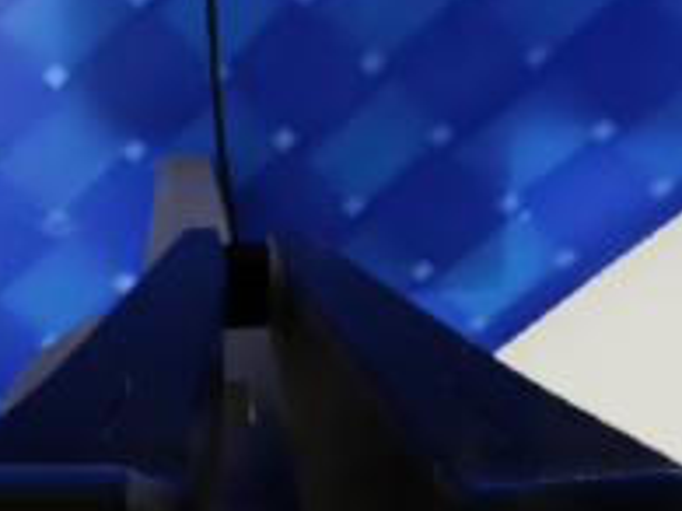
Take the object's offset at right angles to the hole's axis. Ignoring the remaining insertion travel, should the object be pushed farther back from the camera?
No.

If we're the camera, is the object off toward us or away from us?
away from us

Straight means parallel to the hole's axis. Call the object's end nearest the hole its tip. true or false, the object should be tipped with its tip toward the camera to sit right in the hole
true

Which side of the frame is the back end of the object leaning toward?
Right

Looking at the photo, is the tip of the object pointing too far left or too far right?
It's pointing too far left.

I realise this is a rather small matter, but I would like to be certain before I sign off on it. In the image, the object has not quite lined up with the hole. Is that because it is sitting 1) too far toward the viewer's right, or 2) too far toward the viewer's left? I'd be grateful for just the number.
1

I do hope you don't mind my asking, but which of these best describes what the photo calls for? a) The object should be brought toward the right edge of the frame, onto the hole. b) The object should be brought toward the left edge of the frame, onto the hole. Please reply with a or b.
b

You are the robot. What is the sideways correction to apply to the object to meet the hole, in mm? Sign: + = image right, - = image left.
-6 mm
